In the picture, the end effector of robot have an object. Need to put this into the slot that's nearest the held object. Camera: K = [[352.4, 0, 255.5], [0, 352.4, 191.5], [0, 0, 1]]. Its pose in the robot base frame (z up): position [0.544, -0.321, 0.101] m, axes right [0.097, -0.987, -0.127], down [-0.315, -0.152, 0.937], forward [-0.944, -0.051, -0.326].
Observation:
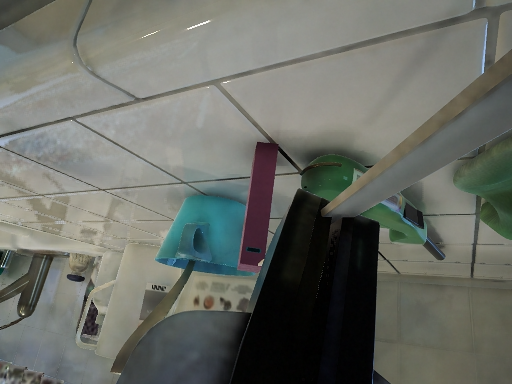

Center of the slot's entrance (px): (253, 250)
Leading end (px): (263, 264)
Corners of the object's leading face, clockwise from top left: (257, 263), (269, 262), (269, 265), (258, 266)
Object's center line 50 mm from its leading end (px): (275, 256)
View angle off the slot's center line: 10.5 degrees
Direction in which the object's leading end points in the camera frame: [-0.07, 0.26, 0.96]

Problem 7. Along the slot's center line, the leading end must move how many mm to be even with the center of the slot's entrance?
Can't tell exactly when looking along the axis: roughly 0 to 16 mm. A side view would settle it.
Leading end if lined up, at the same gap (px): (254, 247)
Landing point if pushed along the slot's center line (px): (262, 266)

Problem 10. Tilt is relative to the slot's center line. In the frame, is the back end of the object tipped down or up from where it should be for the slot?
down

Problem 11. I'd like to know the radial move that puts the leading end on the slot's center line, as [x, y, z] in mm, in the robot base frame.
[0.0, 6.0, -8.1]

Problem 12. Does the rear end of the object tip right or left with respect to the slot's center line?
Left

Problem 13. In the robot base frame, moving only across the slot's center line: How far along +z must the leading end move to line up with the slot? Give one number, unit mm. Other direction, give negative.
-8.1

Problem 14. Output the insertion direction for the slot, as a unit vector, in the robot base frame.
[-1.00, 0.00, 0.00]

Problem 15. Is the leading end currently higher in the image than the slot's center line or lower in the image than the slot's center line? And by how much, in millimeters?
Lower, 8.8 mm

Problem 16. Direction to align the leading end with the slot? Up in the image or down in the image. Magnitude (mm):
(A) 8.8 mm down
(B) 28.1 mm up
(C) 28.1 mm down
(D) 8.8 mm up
D

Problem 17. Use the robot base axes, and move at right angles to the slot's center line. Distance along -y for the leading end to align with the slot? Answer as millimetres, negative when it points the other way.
-6.0
